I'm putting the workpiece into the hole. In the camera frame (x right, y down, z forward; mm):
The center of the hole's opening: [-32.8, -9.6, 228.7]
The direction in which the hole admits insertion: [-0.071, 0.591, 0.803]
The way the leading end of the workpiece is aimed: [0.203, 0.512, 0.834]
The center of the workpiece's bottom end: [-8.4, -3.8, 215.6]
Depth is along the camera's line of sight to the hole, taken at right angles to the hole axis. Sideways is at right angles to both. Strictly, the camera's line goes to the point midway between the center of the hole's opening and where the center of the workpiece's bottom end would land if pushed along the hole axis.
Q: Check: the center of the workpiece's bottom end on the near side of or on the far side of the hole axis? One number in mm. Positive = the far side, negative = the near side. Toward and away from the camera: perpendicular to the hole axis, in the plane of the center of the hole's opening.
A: -13.9
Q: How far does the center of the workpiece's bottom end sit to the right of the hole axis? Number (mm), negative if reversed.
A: +23.1
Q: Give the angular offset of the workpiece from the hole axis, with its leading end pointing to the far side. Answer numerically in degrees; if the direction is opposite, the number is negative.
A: +4
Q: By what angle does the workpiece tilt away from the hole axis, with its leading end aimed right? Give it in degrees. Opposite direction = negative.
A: +16
